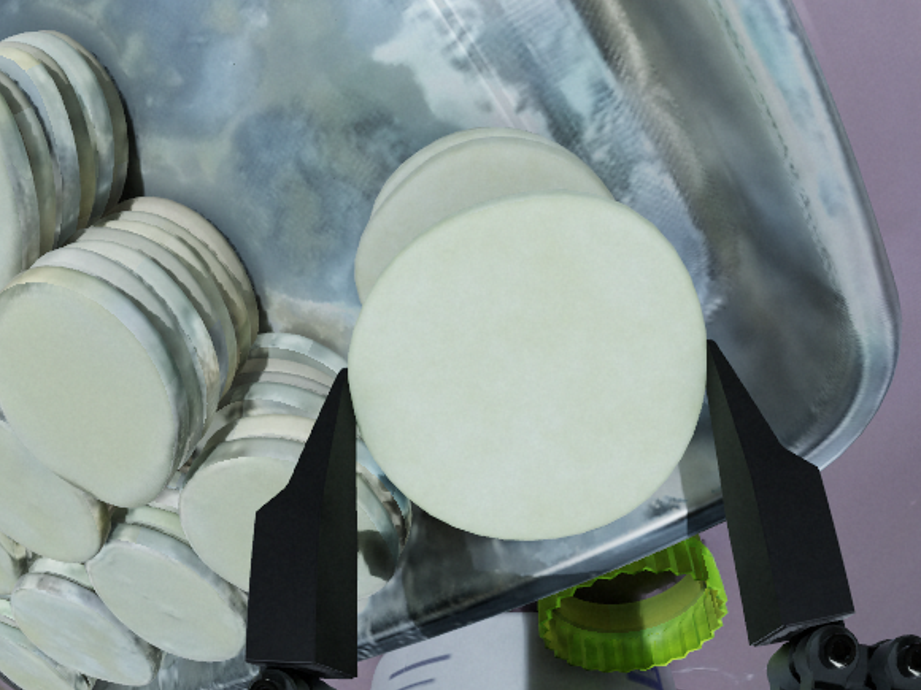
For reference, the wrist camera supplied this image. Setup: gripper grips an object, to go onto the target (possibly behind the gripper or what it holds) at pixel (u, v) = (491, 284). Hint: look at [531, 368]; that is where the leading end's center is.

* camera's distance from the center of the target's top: 16.9 cm
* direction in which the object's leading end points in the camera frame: [-0.09, -0.32, 0.94]
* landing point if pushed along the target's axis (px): [529, 284]
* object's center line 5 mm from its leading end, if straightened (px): [531, 382]

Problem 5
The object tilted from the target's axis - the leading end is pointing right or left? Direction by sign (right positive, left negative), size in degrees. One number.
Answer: 1

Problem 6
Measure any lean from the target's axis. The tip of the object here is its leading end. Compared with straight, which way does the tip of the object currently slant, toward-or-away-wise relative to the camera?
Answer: Away from the camera

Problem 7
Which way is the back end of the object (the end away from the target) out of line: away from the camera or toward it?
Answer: Toward it

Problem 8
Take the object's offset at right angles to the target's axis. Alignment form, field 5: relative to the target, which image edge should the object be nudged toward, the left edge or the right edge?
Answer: Left edge
